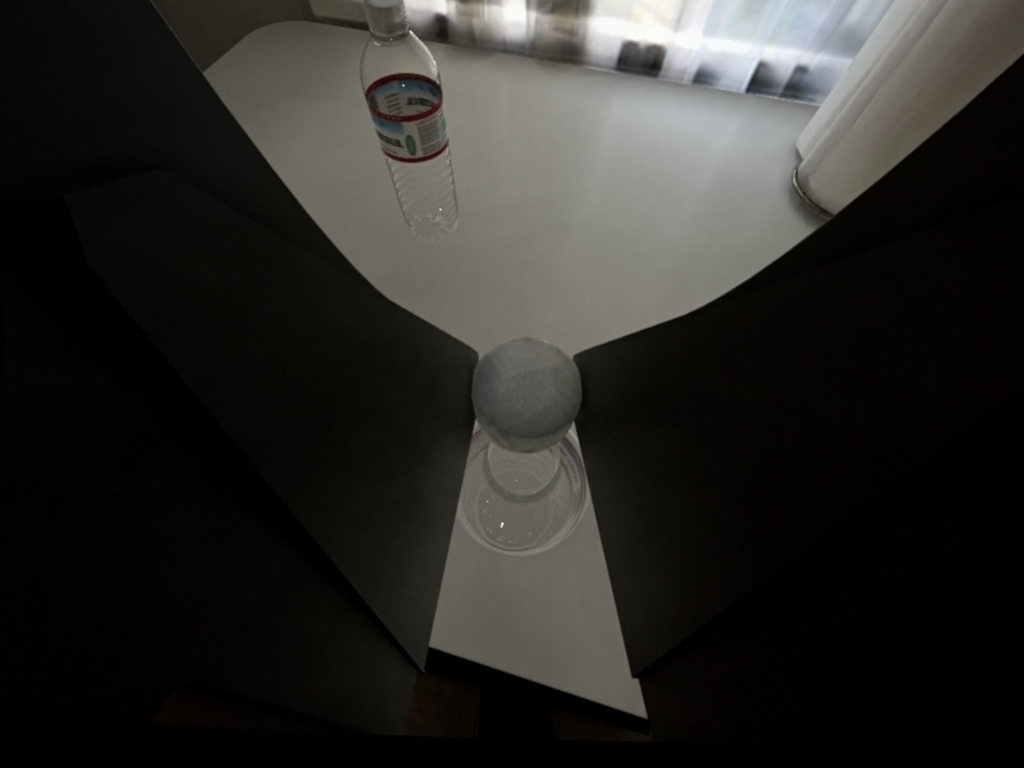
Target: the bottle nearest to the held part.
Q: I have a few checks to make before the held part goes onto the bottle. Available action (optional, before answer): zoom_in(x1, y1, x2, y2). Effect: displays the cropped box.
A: zoom_in(410, 310, 680, 580)
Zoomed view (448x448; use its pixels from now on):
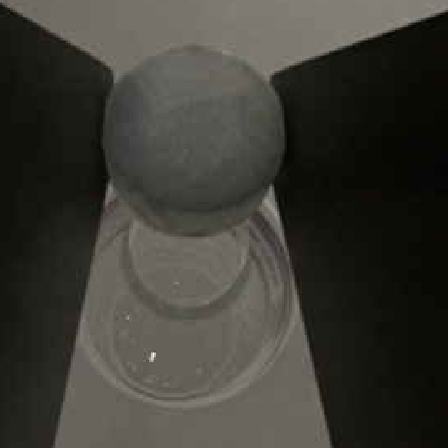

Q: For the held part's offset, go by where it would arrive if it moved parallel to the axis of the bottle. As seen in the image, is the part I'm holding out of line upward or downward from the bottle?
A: upward

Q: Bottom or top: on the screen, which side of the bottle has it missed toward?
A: top

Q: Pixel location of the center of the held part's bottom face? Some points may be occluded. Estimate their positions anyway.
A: (190, 156)

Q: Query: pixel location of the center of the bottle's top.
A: (186, 251)

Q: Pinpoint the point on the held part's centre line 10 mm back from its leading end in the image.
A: (192, 134)

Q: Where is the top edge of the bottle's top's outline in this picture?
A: (185, 187)

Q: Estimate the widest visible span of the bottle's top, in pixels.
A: 133 px

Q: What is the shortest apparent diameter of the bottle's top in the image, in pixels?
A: 130 px

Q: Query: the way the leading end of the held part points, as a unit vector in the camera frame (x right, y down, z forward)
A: [-0.01, 0.40, 0.92]

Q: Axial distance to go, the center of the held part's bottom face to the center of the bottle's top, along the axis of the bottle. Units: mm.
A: Hard to tell from nearly end-on: probably 28 to 42 mm. A look from the side would help.

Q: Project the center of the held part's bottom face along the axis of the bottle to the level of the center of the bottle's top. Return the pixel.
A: (182, 217)
